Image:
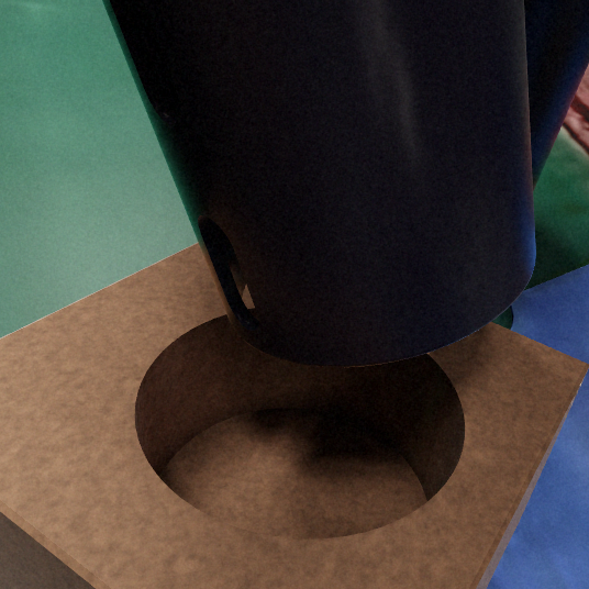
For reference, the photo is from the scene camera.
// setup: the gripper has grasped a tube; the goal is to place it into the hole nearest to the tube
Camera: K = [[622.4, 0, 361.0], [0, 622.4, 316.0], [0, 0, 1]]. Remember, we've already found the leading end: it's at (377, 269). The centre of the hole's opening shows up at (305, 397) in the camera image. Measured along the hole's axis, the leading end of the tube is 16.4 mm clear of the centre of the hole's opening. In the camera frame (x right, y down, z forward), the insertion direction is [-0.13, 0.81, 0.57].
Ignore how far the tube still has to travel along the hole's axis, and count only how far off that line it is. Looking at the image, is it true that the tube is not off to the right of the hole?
No
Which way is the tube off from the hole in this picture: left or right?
right
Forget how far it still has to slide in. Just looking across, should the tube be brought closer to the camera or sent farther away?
closer
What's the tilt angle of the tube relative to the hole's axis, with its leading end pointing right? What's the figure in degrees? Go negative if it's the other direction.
19
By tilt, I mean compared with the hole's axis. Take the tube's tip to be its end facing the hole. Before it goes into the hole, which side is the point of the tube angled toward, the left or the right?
It's angled toward the right.
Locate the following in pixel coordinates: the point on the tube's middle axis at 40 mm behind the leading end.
(322, 16)
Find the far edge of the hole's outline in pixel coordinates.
(323, 307)
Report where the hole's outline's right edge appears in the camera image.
(464, 420)
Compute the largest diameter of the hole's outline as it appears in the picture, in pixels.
330 px
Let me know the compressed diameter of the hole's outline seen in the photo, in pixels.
232 px
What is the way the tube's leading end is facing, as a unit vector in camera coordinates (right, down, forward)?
[0.20, 0.80, 0.56]
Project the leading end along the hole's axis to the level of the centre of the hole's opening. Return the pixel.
(364, 345)
